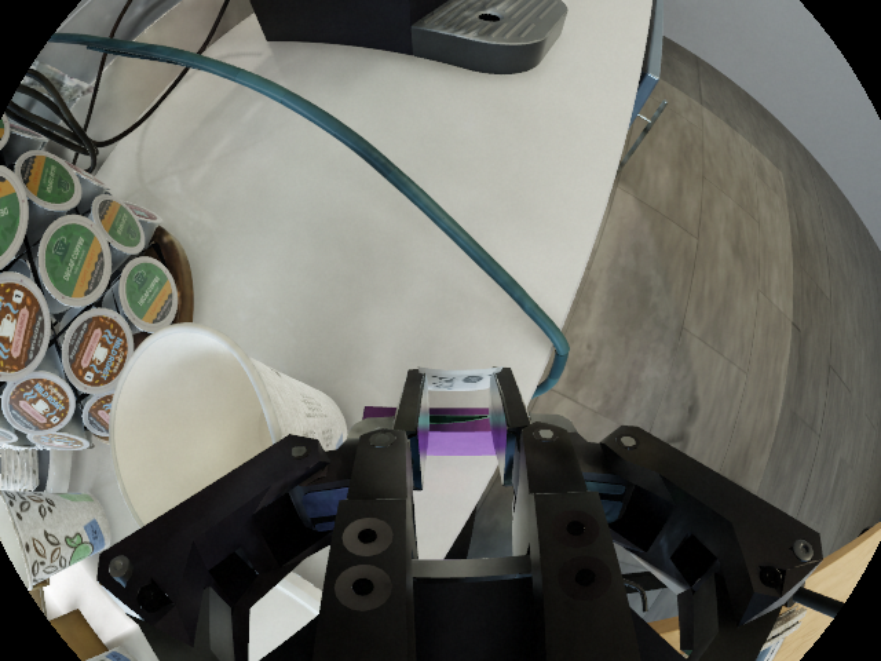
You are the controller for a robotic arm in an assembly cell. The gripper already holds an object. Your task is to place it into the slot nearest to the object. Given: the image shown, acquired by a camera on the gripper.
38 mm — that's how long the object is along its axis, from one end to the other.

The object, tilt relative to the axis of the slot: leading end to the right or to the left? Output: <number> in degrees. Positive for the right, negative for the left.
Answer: -2

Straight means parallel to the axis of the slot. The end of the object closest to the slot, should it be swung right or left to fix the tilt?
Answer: It should be swung right.

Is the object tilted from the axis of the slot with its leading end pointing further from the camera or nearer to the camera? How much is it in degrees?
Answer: 24° further

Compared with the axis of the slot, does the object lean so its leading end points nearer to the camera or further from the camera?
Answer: further

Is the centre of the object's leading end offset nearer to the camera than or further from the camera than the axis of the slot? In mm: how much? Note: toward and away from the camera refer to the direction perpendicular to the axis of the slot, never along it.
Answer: 11.9 mm further

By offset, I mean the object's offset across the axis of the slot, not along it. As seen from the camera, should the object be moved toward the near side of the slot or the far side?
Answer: near

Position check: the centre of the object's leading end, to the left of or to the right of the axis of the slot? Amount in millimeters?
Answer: 0.7 mm right

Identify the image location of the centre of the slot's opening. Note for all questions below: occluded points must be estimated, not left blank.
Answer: (453, 419)

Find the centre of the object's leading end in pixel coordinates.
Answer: (456, 390)

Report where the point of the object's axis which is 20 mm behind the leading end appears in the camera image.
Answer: (458, 380)

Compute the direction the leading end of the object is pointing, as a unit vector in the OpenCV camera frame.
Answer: [0.01, 0.34, 0.94]

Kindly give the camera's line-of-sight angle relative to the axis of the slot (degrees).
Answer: 29

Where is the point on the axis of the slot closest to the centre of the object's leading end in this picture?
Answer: (453, 414)

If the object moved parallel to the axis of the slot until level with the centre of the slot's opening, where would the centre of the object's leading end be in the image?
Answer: (456, 395)

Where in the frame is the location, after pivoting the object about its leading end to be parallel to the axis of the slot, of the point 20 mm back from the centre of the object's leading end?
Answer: (457, 359)
